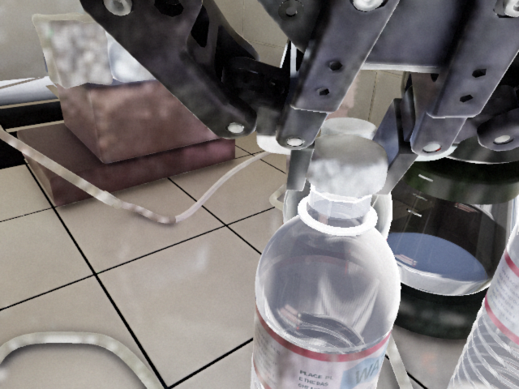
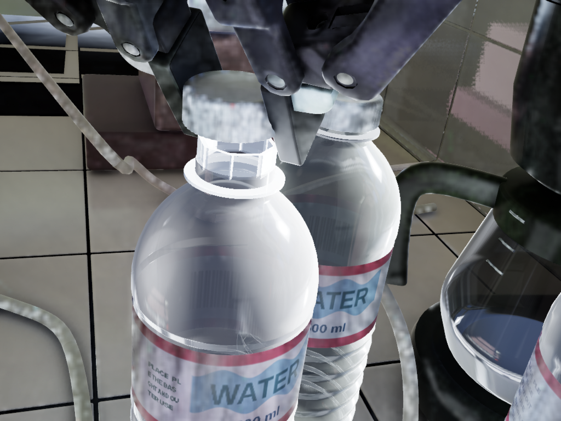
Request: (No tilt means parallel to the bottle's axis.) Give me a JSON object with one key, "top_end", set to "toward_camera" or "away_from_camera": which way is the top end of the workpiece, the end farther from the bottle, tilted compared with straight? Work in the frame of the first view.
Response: {"top_end": "toward_camera"}
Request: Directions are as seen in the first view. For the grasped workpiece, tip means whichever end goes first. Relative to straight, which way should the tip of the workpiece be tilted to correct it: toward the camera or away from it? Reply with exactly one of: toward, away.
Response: toward
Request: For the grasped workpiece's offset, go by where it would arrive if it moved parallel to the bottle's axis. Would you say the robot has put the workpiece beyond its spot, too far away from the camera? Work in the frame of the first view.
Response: No
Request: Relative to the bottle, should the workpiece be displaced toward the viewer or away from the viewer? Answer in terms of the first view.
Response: Away from the viewer
